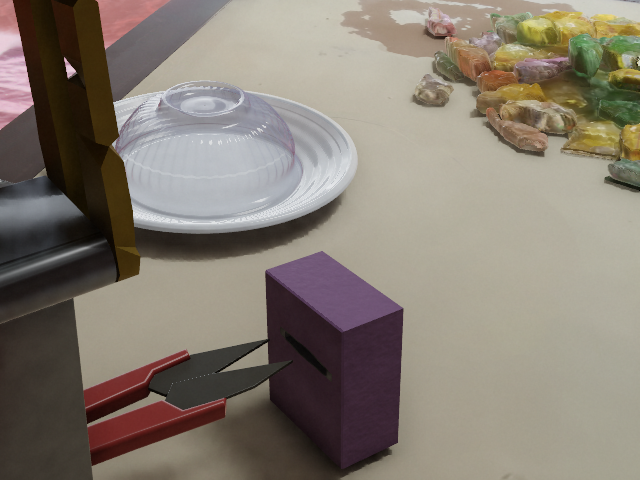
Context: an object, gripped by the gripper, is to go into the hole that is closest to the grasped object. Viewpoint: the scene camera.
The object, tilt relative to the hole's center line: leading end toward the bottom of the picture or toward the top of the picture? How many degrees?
0°

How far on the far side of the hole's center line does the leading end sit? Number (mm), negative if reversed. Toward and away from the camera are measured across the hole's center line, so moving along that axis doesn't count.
-3

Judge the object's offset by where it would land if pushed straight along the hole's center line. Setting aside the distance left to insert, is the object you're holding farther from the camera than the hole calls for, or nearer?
Nearer
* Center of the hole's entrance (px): (305, 353)
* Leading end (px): (281, 350)
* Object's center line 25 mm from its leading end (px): (198, 381)
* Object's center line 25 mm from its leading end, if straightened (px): (199, 382)
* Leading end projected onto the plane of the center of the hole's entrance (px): (306, 340)
